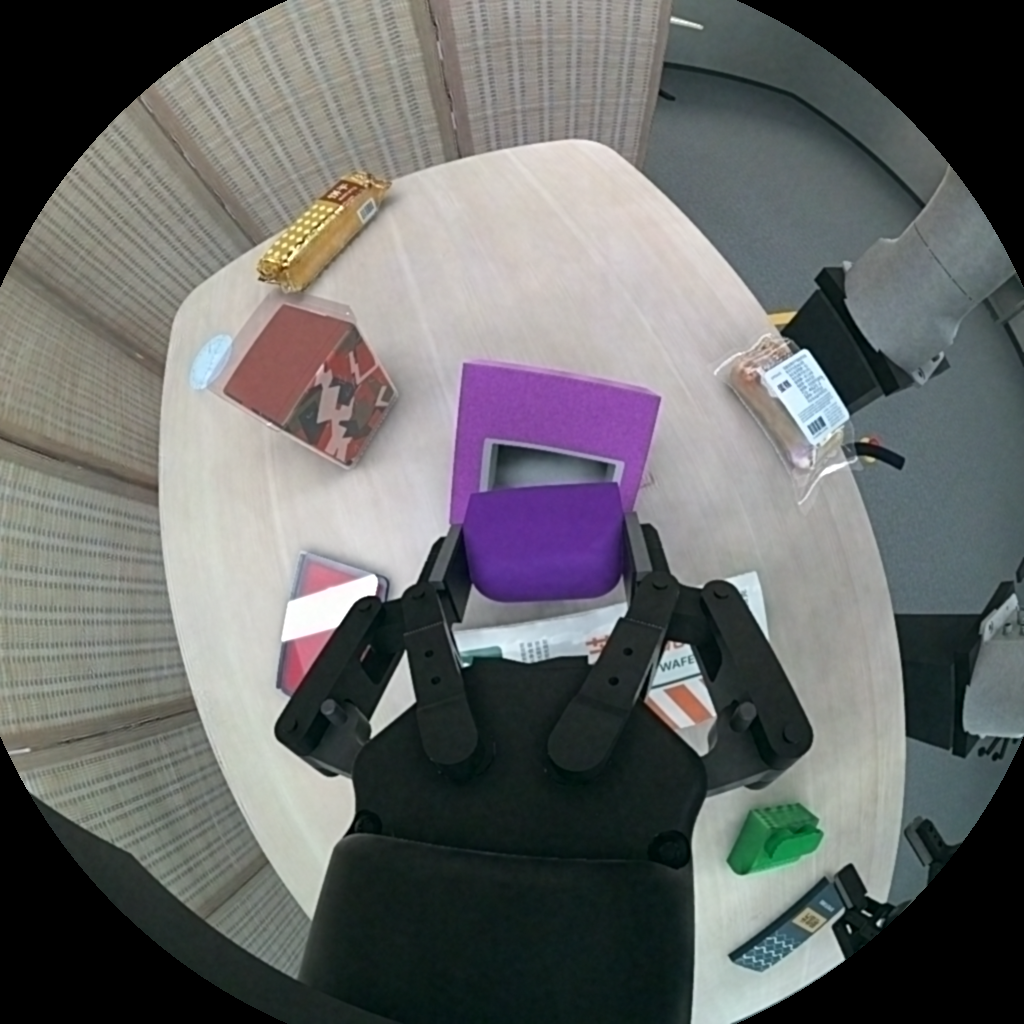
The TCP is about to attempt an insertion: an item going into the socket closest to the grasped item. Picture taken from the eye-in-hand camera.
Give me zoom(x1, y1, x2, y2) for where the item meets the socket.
zoom(460, 370, 740, 650)
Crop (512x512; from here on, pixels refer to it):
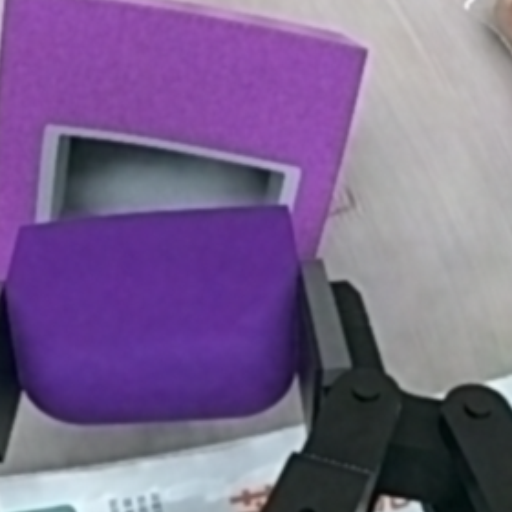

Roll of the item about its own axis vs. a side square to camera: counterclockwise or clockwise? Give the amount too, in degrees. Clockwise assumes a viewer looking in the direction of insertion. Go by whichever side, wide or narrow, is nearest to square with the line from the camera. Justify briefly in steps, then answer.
Across its leading end, its midline runs from (32, 266) to (288, 249)
Square to the camera, that would run from (29, 255) to (287, 259)
So it's rolled about 7° counterclockwise
=> 7 deg counterclockwise

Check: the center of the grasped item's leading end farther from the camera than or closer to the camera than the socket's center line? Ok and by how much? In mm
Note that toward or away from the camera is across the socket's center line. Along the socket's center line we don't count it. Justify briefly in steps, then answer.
Leading end at (158, 257), socket at (163, 205)
Gap along the axis ≈ 36.8 mm
Pushed straight in, it lands at (165, 203)
Its miss has a component of 1.6 px closer to the camera
Scale that way ≈ 3.25 px/mm
Offset = 1.6 / 3.25 = 0.5 mm
=> 0.5 mm closer

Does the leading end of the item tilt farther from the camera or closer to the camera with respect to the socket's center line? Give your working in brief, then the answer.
Leading end at (158, 257)
30 mm back along its center line: (156, 359)
If it were straight, that would be at (151, 320)
The difference has a component of 42.5 px farther from the camera
At about 4.12 px/mm, that's 42.5 / 4.12 = 10.3 mm
Its back end leans asin(10.3 / 30) = 20° that way, so its leading end points closer to the camera
=> Closer

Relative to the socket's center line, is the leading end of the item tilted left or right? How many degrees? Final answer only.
4 deg left

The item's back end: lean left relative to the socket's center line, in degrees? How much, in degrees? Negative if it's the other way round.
-4

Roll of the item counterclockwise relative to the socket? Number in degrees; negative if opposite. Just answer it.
15

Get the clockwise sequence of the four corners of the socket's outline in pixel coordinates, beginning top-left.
(59, 130), (287, 171), (260, 276), (46, 238)

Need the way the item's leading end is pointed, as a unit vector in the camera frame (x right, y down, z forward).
[0.07, -0.71, 0.70]

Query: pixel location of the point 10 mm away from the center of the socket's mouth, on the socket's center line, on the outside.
(162, 218)

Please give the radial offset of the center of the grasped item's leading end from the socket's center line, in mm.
0.6
